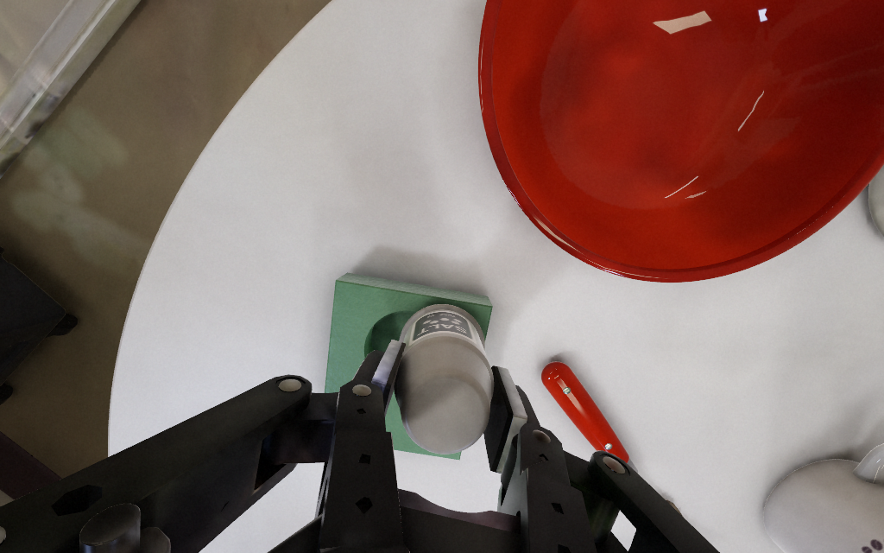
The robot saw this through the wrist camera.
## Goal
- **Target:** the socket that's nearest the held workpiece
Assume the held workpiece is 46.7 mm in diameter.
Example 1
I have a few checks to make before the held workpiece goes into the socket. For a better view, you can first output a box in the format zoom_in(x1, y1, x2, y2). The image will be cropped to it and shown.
zoom_in(300, 303, 550, 553)
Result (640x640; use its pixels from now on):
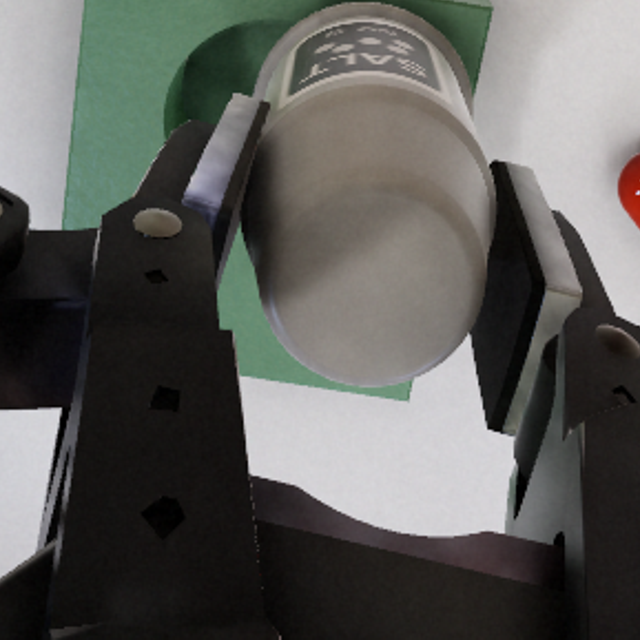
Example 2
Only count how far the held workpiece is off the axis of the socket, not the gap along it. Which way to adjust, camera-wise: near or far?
Far.
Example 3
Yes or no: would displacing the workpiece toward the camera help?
No
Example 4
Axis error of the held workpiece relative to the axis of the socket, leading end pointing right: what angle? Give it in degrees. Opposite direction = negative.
-1
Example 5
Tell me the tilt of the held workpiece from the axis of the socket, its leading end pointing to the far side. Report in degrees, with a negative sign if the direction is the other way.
+7
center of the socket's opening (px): (275, 126)
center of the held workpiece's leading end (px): (362, 108)
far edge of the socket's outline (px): (261, 225)
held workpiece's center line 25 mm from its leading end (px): (365, 150)
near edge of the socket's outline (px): (290, 20)
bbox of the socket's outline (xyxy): [163, 19, 386, 226]
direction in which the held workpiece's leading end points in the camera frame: [-0.02, -0.08, 1.00]
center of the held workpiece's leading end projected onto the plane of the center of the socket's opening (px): (363, 99)
